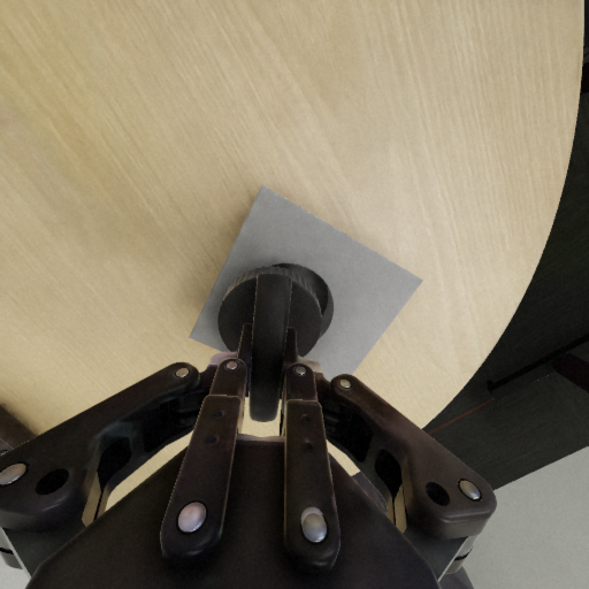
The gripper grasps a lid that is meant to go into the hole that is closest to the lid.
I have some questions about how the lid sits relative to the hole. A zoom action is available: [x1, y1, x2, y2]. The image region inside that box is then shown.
[150, 220, 400, 470]
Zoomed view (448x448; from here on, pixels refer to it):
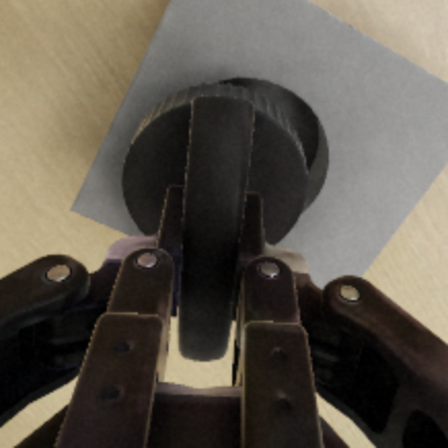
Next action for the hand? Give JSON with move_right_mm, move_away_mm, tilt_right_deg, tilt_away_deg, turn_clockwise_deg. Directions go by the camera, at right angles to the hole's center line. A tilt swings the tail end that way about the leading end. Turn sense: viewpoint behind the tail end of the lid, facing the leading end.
{"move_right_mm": 10.8, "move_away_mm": 0.8, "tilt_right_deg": 0, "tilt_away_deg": -2, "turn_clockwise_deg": 0}
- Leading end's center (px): (217, 163)
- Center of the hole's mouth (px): (244, 161)
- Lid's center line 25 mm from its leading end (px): (215, 195)
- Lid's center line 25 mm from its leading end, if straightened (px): (215, 193)
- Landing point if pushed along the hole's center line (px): (218, 158)
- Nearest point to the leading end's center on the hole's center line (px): (244, 166)
